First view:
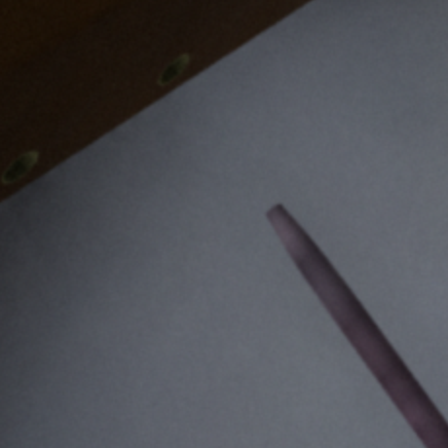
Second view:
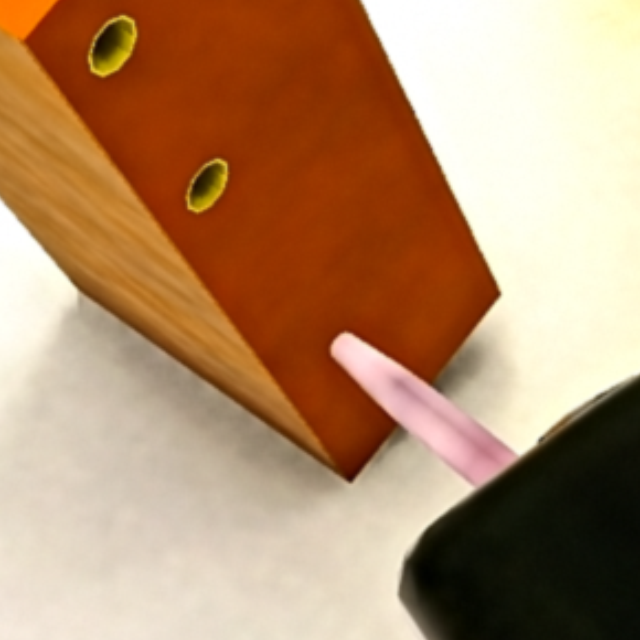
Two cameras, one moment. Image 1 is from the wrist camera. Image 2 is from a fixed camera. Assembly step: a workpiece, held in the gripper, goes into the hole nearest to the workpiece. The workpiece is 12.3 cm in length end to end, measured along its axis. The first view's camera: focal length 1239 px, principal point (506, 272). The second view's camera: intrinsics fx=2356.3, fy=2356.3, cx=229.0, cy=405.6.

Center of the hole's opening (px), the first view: (173, 69)
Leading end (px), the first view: (273, 209)
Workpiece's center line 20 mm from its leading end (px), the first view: (359, 328)
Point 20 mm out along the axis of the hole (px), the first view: (280, 172)
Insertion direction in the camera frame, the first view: [-0.72, -0.69, 0.04]
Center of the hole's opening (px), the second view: (207, 185)
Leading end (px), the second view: (341, 344)
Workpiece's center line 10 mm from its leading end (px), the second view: (415, 405)
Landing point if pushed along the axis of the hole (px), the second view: (164, 224)
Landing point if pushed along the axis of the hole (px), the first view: (158, 98)

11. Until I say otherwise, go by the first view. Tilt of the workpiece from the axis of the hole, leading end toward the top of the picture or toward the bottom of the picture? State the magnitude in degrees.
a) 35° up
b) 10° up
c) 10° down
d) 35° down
b

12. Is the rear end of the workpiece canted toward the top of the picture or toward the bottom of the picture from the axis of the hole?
Down

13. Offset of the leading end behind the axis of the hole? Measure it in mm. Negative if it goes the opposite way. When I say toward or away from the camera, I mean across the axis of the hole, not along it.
+3.9

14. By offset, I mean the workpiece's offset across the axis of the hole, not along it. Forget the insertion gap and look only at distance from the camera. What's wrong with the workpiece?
Too far from the camera.

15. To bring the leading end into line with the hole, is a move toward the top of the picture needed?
Yes

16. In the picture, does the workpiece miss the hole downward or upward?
It misses downward in the picture.
